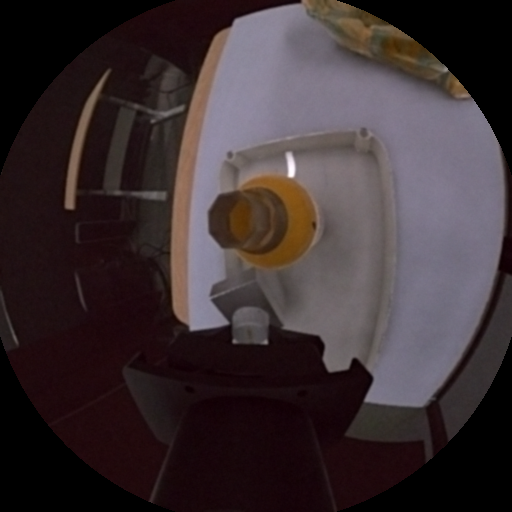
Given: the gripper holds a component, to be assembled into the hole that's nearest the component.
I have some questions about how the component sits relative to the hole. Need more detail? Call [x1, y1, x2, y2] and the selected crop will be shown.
[190, 250, 300, 360]
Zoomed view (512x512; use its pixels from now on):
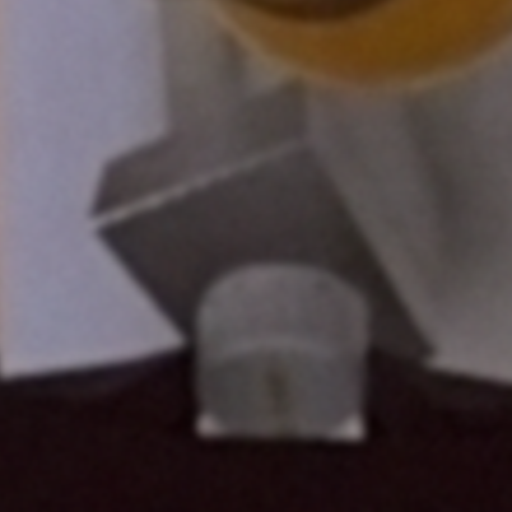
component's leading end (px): [282, 320]
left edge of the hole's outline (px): [207, 316]
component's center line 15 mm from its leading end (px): [280, 380]
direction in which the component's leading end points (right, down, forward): [0.00, -0.46, 0.89]
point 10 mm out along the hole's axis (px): [288, 349]
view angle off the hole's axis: 47 degrees
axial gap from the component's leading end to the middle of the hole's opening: 22 mm
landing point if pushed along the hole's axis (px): [282, 243]
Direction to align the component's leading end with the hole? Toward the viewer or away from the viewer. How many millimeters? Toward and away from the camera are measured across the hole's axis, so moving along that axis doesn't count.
away, 23 mm
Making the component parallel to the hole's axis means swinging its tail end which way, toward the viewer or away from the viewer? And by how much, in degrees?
0 degrees
